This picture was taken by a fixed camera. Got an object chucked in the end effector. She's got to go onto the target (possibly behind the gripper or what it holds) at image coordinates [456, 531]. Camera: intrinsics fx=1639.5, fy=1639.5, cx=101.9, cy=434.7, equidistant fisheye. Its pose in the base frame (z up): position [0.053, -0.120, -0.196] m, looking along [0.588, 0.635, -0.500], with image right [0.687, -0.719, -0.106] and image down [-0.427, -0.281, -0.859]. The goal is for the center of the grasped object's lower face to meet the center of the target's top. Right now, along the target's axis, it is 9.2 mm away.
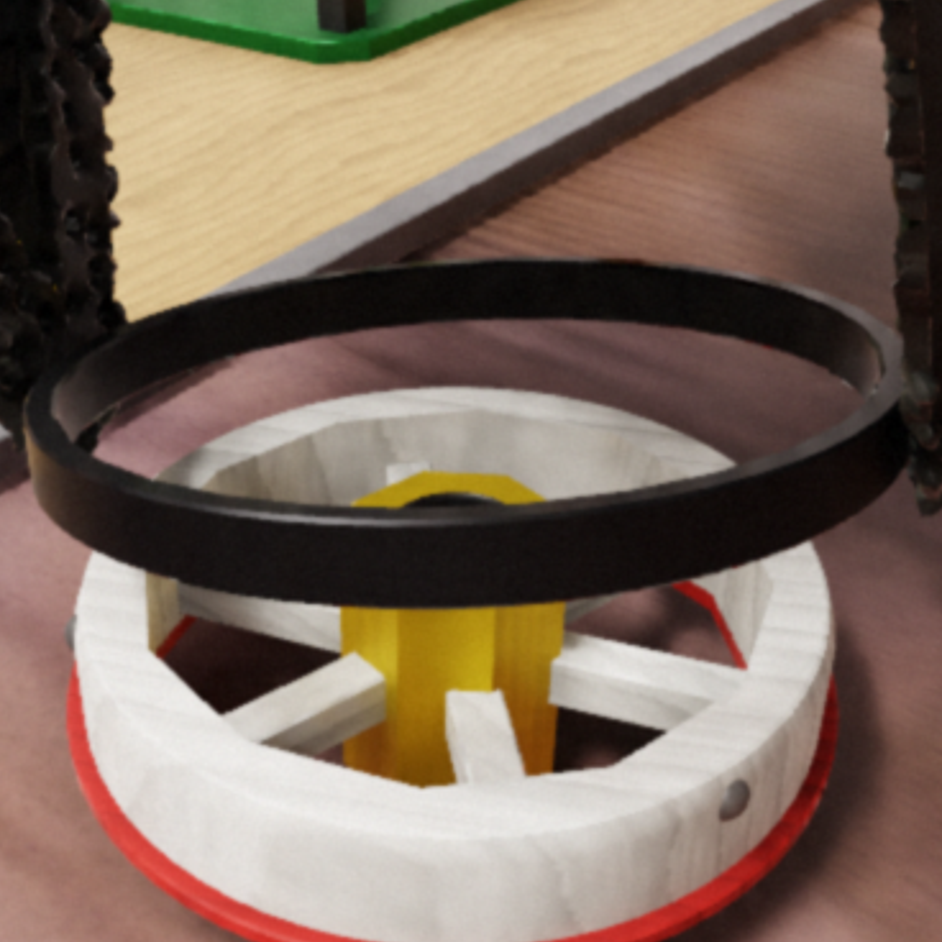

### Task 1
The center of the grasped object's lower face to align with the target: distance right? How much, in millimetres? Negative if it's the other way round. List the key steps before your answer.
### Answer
Lower end at (470, 425), target at (456, 531)
Gap along the axis ≈ 9.2 mm
Pushed straight on, it lands at (468, 519)
Its miss has a component of 12.3 px right
Scale that way ≈ 11.79 px/mm
Offset = 12.3 / 11.79 = 1.0 mm
Answer: -1.0
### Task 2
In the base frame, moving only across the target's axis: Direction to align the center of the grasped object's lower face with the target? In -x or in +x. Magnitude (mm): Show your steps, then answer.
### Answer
Move right ≈ -1.0 mm, along [0.54, -0.84, 0.00]
Move away from the camera ≈ -2.0 mm, along [0.84, 0.54, 0.00]
x: -1.0 × 0.54 + -2.0 × 0.84 = -2.2 mm
Answer: 2.2 mm -x
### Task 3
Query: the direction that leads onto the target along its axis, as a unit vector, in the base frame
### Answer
[0.00, 0.00, -1.00]
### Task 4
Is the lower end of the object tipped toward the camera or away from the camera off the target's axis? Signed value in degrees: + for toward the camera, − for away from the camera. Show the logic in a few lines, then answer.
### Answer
If it were straight, the object would be seen about 60° from end-on
It's seen about 72° from end-on
Its tail end leans 72 - 60 = 12° away from the camera, so its lower end points toward the camera
Answer: 12
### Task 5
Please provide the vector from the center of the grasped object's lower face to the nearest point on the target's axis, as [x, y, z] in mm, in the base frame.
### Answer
[-2.2, -0.2, 0.0]
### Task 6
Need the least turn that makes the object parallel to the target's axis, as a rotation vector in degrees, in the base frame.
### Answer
[9, -8, 0]
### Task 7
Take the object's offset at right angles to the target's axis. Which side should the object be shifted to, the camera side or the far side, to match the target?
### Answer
The camera side, 2.0 mm.
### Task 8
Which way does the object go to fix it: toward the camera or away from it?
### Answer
Toward the camera, 2.0 mm.
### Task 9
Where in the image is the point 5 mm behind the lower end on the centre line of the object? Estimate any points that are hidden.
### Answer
(466, 367)
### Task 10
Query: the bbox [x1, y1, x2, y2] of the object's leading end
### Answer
[33, 313, 910, 609]
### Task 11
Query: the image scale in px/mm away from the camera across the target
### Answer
6.7
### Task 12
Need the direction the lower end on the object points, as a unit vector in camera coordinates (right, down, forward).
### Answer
[0.12, 0.95, 0.30]
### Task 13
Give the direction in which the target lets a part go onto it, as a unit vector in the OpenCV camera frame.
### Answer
[0.11, 0.86, 0.50]
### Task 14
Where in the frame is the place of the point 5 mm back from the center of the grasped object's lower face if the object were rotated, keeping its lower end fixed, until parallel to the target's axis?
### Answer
(470, 371)
